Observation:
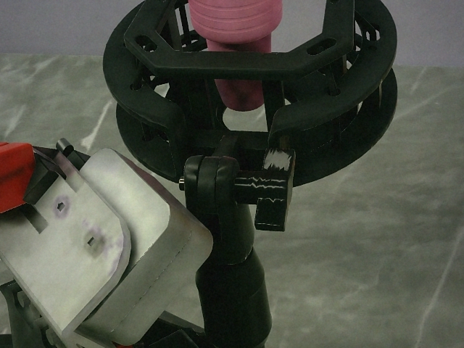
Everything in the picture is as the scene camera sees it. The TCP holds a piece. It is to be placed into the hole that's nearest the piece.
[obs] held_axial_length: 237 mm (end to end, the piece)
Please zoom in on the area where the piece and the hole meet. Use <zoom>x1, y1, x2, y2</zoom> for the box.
<zoom>100, 0, 360, 260</zoom>
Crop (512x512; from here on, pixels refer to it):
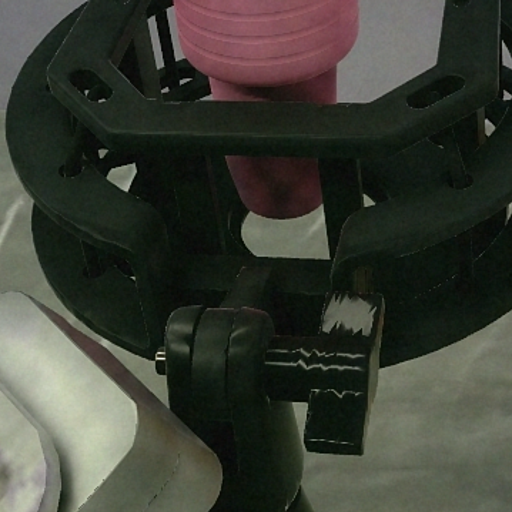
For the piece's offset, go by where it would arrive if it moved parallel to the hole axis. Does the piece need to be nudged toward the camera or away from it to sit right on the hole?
Away from it
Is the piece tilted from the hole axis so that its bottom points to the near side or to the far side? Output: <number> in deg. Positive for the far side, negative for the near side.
-1
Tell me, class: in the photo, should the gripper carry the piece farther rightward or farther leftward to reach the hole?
It should carry it farther rightward.
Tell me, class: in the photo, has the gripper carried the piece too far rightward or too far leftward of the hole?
It has carried it too far leftward.
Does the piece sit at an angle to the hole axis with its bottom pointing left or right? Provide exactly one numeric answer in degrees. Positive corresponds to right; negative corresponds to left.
-1
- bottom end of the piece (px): (284, 196)
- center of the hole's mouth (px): (307, 209)
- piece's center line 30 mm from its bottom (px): (272, 62)
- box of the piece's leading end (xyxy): [240, 170, 329, 223]
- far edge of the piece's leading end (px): (281, 169)
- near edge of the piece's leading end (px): (288, 223)
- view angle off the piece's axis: 53 degrees
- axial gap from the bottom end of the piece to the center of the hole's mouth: 8.6 mm
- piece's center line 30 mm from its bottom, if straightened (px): (268, 63)
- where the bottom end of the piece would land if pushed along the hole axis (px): (289, 231)
